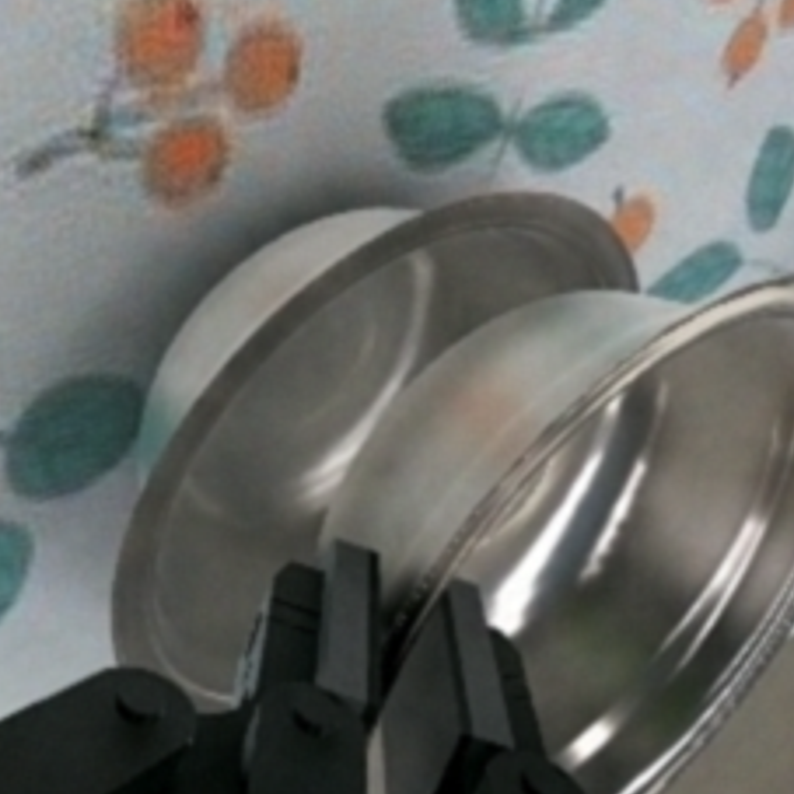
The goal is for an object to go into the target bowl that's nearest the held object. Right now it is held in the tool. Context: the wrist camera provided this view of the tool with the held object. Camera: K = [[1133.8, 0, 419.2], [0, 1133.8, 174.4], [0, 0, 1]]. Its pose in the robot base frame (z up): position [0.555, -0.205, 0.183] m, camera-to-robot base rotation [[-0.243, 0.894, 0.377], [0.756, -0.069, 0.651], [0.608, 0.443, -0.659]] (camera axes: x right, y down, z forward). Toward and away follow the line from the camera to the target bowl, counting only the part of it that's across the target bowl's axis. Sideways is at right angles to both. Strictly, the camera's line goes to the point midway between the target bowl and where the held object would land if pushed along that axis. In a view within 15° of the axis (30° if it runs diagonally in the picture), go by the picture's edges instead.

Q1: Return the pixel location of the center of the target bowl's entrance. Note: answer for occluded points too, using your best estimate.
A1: (414, 477)
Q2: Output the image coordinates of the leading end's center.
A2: (475, 469)
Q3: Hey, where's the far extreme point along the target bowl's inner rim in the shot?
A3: (508, 565)
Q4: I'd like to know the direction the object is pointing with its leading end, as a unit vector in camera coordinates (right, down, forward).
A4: [-0.61, -0.41, 0.68]
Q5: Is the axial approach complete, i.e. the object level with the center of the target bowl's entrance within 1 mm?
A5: No
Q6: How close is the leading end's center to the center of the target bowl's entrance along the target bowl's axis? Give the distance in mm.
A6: 13.9 mm
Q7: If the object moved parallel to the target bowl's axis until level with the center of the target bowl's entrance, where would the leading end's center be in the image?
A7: (431, 427)
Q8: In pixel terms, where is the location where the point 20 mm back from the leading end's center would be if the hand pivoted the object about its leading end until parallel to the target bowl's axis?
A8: (545, 536)
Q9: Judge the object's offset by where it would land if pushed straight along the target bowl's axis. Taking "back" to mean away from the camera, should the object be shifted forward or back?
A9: back
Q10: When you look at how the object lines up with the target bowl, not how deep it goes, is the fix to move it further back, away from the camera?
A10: Yes
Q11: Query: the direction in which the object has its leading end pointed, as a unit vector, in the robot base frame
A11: [0.04, 0.01, -1.00]
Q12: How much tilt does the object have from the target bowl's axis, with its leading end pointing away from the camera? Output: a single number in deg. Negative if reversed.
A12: +2
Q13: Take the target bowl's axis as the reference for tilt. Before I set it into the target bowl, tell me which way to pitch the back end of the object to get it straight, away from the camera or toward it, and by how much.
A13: Away from the camera by 2°
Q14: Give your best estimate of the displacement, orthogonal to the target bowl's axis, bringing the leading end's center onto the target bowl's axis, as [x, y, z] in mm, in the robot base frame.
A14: [12.4, -0.9, 0.0]
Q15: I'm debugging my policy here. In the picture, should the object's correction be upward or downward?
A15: Downward
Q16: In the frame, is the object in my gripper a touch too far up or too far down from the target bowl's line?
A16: up
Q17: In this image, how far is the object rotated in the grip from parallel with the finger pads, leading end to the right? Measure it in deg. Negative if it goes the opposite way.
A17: -39
